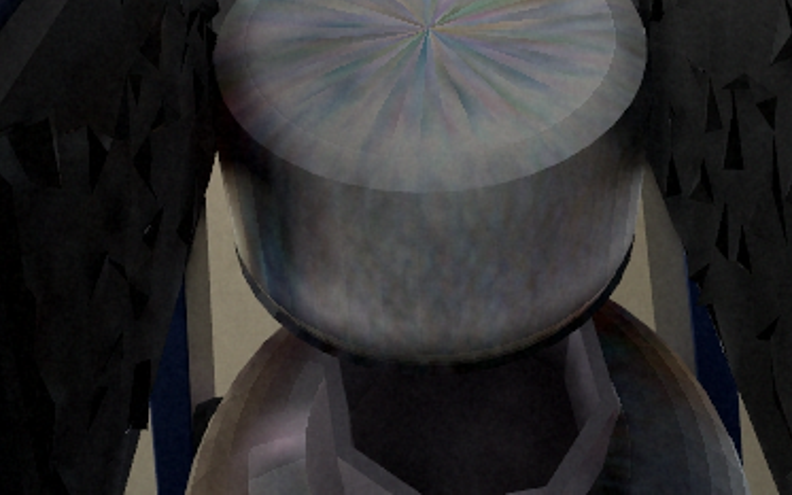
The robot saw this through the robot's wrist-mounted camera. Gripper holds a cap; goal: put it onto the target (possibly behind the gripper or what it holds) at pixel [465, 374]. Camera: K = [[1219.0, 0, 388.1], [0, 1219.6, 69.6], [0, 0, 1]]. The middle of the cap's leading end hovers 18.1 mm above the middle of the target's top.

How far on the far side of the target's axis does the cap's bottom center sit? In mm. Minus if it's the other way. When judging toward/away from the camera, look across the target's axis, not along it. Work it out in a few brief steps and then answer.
Bottom at [432, 208], target at [465, 374]
Gap along the axis ≈ 18.1 mm
Pushed straight on, it lands at [435, 313]
Its miss has a component of 60.1 px further from the camera
Scale that way ≈ 10.23 px/mm
Offset = 60.1 / 10.23 = 5.9 mm
Final answer: 5.9

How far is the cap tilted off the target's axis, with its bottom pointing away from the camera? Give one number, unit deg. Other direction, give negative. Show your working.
If it were straight, the cap would be seen about 32° from end-on
It's seen about 43° from end-on
Its back end leans 43 - 32 = 11° further from the camera, so its bottom points nearer to the camera
Final answer: -11
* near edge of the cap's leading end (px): [430, 375]
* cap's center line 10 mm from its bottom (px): [429, 116]
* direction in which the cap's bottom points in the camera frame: [0.05, 0.76, 0.64]
